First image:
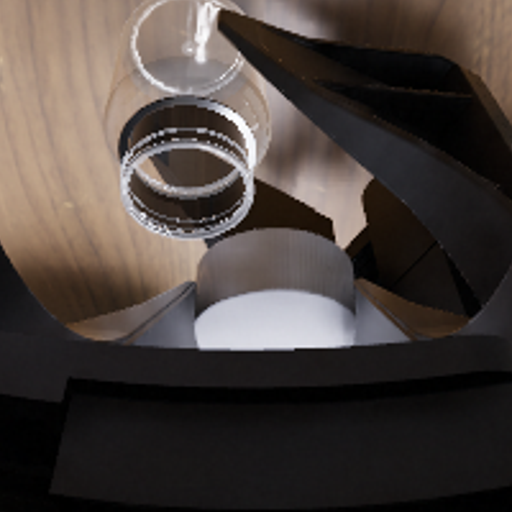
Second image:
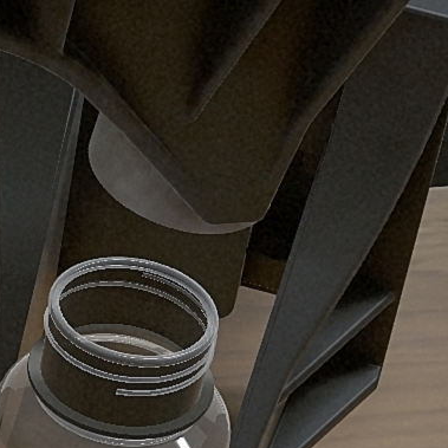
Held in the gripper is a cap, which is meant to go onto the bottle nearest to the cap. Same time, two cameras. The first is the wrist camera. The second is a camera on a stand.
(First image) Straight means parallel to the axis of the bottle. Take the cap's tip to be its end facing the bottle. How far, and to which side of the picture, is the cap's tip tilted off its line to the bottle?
5° to the right

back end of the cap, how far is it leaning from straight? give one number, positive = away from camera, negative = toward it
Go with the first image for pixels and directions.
+5°

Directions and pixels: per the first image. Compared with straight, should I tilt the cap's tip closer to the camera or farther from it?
Farther from the camera.

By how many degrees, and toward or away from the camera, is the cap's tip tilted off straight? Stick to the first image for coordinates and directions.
5 degrees, toward the camera.

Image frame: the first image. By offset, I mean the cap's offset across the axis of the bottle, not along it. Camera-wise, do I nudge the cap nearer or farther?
nearer

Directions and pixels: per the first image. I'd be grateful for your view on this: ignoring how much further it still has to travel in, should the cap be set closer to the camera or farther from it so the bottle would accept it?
closer

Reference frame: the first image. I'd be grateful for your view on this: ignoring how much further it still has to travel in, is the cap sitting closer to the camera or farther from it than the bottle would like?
farther

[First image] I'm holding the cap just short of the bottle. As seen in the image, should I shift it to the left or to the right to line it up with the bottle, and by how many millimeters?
To the left, 20.2 mm

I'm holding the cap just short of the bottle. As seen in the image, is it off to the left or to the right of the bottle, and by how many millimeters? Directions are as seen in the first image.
To the right, 20.2 mm

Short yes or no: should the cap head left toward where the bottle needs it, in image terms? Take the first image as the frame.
Yes
